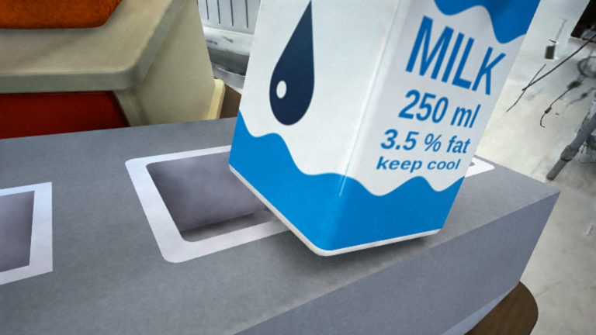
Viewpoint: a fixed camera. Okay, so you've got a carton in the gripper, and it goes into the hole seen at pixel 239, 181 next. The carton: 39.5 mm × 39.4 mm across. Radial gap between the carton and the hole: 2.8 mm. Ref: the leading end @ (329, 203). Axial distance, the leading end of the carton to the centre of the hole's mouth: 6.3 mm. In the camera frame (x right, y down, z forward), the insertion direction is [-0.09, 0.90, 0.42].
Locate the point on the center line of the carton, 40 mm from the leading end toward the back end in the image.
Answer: (383, 32)

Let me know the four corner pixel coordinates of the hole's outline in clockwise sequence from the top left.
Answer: (143, 163), (270, 145), (344, 200), (185, 244)

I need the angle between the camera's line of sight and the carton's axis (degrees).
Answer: 68 degrees

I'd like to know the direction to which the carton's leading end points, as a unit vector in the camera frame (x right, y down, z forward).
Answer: [-0.25, 0.92, 0.31]

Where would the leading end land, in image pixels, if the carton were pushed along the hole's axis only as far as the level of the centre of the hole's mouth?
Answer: (326, 224)

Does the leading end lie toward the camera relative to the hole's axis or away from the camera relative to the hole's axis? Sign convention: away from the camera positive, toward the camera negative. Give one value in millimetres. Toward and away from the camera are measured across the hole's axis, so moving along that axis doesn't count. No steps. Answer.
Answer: -20

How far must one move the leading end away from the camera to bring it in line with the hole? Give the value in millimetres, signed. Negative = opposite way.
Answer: 20

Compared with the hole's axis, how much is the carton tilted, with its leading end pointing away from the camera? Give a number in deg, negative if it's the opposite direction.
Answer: -6

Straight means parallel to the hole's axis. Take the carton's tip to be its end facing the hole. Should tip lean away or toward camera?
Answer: away

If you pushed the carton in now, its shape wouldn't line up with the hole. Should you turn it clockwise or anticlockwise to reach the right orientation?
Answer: Turn it clockwise.

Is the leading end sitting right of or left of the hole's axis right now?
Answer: right

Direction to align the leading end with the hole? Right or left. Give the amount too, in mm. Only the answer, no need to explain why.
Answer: left, 25 mm

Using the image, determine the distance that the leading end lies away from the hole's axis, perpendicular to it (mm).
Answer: 32 mm
